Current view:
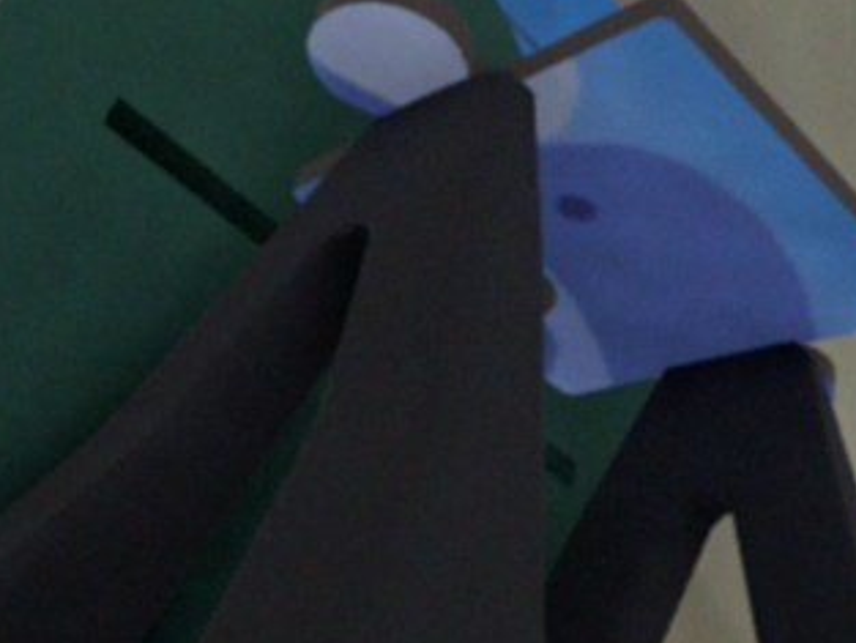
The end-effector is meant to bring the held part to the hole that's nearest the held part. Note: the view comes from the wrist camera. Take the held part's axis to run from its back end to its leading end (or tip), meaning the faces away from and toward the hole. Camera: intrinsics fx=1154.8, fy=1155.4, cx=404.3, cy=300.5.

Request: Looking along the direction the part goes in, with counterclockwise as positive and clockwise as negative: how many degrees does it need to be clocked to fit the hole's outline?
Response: -4°

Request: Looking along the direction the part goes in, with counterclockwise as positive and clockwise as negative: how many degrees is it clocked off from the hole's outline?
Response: 4°

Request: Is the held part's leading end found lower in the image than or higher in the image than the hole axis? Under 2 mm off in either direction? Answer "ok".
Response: ok

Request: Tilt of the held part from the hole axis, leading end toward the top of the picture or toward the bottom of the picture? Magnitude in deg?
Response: 0°

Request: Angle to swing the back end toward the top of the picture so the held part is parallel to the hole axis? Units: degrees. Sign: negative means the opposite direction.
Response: 0

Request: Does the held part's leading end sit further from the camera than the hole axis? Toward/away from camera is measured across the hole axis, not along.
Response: yes

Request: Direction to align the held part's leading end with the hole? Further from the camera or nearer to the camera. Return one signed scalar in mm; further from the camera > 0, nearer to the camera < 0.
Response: -3.2
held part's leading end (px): [444, 292]
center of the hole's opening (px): [374, 318]
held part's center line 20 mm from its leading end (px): [609, 237]
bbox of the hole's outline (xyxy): [102, 94, 577, 490]
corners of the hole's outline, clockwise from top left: [118, 94], [577, 463], [571, 490], [102, 123]
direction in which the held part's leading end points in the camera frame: [-0.69, 0.23, 0.69]
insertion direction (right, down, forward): [-0.69, 0.24, 0.69]
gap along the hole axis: 7.1 mm
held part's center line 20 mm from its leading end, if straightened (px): [609, 236]
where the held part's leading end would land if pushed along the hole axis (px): [395, 309]
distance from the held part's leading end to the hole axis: 3.2 mm
